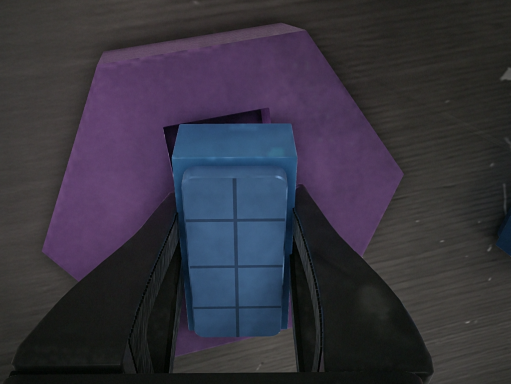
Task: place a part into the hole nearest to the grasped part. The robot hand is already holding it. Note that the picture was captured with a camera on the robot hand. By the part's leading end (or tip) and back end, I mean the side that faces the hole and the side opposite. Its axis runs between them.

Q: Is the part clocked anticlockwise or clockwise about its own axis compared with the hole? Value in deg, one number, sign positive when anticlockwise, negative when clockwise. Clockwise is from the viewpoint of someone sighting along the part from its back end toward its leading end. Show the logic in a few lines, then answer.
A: Across its leading end, its midline runs from [186, 215] to [287, 214]
Matched to the hole, that would run from [187, 219] to [287, 209]
So it's rolled about 7° clockwise
Final answer: -7
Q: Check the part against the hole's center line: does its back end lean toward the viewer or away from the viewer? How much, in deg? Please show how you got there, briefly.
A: Leading end at [237, 214]
20 mm back along its center line: [236, 256]
If it were straight, that would be at [249, 244]
The difference has a component of 7.4 px away from the viewer
At about 3.05 px/mm, that's 7.4 / 3.05 = 2.4 mm
Its back end leans asin(2.4 / 20) = 7° that way, so its leading end points toward the viewer
Final answer: away, 7°
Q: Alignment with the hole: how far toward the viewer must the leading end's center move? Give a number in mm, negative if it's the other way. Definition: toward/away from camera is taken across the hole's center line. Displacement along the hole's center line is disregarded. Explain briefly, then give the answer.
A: Leading end at [237, 214], hole at [232, 211]
Gap along the axis ≈ 9.5 mm
Pushed straight in, it lands at [232, 202]
Its miss has a component of 8.1 px toward the viewer
Scale that way ≈ 2.69 px/mm
Offset = 8.1 / 2.69 = 3.0 mm
Final answer: -3.0
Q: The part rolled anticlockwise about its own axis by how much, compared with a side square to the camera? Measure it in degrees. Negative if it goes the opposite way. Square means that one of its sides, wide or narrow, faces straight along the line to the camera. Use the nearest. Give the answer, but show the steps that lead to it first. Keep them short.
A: Across its leading end, its midline runs from [186, 215] to [287, 214]
Square to the camera, that would run from [186, 214] to [287, 215]
So it's rolled about 1° anticlockwise
Final answer: 1
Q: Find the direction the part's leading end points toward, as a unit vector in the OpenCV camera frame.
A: [-0.02, -0.55, 0.83]
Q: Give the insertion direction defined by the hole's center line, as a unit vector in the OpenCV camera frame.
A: [-0.21, -0.38, 0.90]
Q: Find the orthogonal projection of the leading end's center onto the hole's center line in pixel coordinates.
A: [237, 223]
